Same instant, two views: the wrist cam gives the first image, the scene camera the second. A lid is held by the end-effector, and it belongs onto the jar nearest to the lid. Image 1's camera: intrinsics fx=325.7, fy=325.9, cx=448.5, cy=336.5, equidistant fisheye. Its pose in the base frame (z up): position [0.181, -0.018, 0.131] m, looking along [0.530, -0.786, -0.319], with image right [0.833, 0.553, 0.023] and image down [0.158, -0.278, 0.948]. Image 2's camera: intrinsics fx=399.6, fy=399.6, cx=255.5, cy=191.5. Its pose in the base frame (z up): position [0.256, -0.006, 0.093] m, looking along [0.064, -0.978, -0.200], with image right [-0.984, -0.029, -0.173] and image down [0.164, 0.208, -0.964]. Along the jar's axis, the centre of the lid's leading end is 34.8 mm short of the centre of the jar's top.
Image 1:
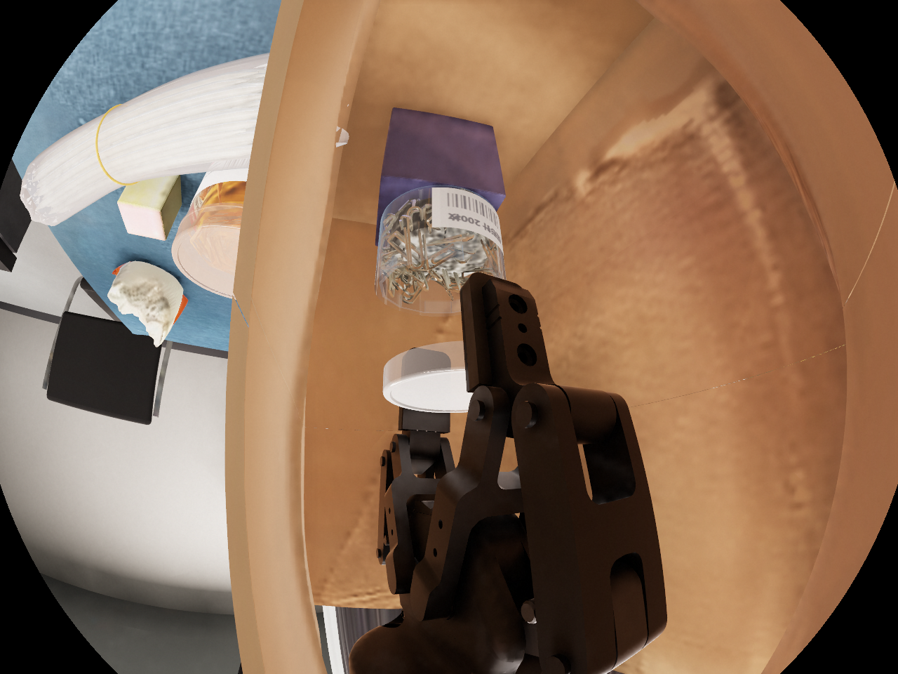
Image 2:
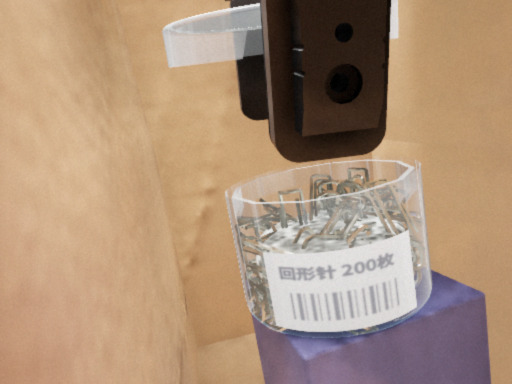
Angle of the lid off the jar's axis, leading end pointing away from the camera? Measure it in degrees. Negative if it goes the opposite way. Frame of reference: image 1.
7
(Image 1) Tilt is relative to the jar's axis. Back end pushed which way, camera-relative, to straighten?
Away from the camera.
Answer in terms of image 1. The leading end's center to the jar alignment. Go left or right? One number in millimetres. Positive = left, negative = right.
6.9
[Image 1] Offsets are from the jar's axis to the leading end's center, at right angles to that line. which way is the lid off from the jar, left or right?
right
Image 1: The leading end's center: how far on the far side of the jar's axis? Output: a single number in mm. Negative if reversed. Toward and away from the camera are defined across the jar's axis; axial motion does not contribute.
-0.3
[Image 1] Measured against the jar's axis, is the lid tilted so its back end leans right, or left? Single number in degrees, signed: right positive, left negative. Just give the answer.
1
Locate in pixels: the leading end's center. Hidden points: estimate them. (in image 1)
(460, 373)
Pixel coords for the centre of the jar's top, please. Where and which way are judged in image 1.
(440, 290)
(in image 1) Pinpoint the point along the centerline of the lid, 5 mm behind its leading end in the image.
(461, 385)
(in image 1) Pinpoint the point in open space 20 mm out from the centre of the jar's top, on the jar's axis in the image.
(441, 336)
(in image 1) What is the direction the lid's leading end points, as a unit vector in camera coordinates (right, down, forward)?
[-0.04, -0.90, 0.43]
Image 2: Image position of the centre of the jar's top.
(318, 178)
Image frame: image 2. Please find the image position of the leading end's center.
(280, 53)
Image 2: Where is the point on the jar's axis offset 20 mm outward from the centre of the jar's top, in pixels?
(308, 107)
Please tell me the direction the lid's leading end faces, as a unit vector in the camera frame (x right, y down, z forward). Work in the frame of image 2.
[0.12, 0.94, 0.31]
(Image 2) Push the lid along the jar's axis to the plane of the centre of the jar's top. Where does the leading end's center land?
(300, 184)
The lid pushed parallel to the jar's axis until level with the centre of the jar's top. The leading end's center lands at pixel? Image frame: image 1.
(457, 289)
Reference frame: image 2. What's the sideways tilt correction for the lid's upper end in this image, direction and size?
Left, 4°
